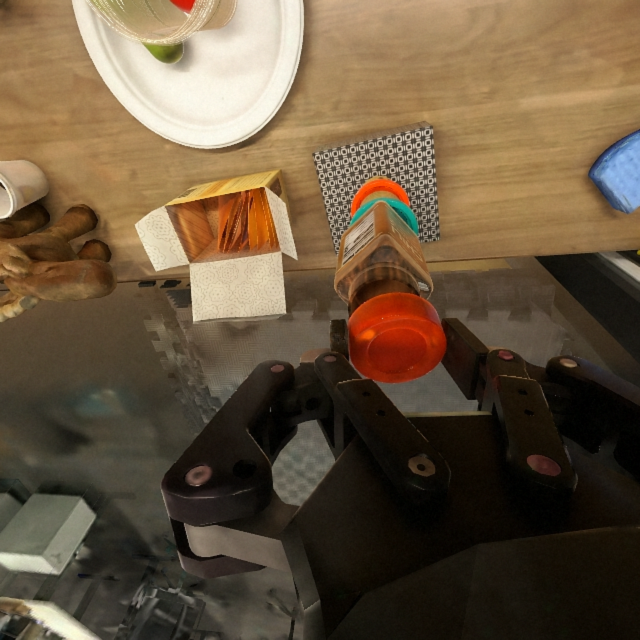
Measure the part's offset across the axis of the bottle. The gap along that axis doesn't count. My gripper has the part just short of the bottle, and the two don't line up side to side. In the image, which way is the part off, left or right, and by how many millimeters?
Right, 3.0 mm
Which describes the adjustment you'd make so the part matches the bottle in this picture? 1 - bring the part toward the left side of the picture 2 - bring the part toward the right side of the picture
1
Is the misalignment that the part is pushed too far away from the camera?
Yes
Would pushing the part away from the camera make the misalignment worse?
Yes
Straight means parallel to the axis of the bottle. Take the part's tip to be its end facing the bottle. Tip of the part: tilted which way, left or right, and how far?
5° to the left
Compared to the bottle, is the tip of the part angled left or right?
Left.
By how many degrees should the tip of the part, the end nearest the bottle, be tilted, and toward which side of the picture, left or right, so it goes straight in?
5° to the right
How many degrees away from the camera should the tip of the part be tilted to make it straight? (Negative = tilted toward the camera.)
7°
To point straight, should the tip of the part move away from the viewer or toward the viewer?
away
